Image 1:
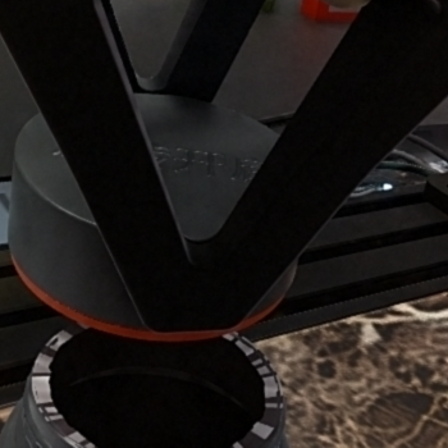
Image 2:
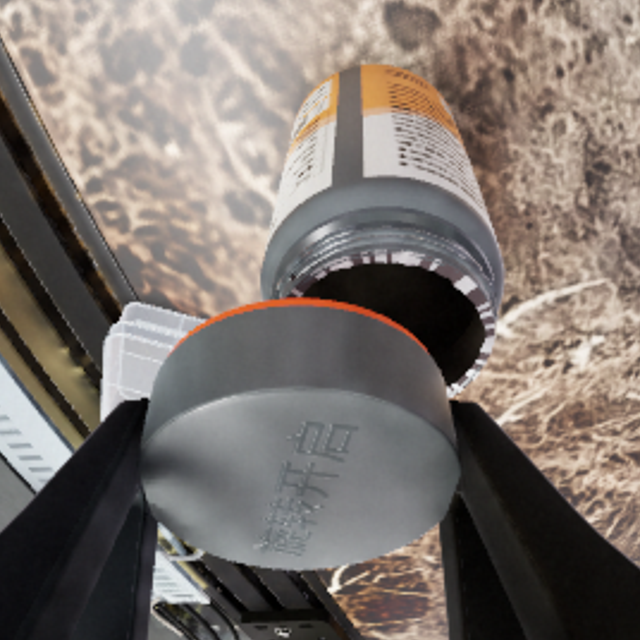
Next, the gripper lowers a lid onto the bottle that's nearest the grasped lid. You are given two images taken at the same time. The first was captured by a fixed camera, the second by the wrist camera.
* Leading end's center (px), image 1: [154, 249]
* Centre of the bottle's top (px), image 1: [160, 379]
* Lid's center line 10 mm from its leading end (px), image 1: [162, 202]
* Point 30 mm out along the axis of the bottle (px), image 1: [184, 228]
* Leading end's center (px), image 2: [299, 408]
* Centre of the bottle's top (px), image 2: [384, 343]
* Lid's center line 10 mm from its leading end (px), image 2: [299, 453]
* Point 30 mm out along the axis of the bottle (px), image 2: [387, 469]
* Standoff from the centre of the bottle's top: 17.1 mm
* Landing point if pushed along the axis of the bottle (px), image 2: [306, 342]
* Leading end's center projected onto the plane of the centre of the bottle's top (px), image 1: [143, 327]

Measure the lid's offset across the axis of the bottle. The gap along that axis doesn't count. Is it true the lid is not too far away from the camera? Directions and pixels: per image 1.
No

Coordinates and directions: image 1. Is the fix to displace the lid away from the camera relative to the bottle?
No

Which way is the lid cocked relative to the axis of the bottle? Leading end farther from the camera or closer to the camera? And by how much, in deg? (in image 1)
5° farther

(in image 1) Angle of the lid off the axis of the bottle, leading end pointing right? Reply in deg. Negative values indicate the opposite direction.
-1

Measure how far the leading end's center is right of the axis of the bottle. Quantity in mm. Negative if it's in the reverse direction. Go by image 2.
-15.2
